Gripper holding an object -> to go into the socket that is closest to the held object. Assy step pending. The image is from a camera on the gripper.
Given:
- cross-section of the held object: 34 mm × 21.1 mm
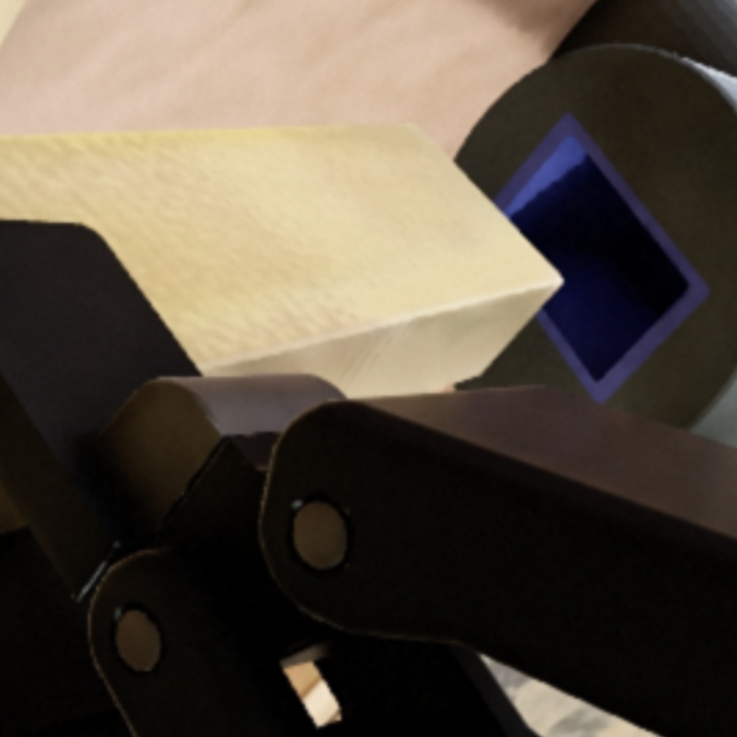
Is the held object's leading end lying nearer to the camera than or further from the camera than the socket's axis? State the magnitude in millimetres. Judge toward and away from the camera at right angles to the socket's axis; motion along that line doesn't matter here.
further, 3.9 mm

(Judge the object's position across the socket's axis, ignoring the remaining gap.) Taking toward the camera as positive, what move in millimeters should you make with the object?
3.9 mm
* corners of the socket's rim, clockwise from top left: (570, 132), (691, 286), (596, 384), (487, 230)
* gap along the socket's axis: 29.2 mm

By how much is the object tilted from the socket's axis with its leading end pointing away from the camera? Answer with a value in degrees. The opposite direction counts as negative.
14
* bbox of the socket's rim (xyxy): [487, 132, 691, 384]
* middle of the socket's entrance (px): (583, 256)
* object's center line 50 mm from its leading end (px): (257, 283)

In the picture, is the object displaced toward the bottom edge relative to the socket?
Yes

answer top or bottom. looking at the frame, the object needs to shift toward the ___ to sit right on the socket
top
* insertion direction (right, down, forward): [0.69, 0.03, 0.72]
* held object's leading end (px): (447, 249)
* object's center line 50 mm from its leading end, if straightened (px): (194, 204)
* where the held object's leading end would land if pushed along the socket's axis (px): (561, 269)
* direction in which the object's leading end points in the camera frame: [0.53, -0.18, 0.83]

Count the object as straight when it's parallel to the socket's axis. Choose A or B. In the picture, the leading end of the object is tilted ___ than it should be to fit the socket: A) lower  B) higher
B

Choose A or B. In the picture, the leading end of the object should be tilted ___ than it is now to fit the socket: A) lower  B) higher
A
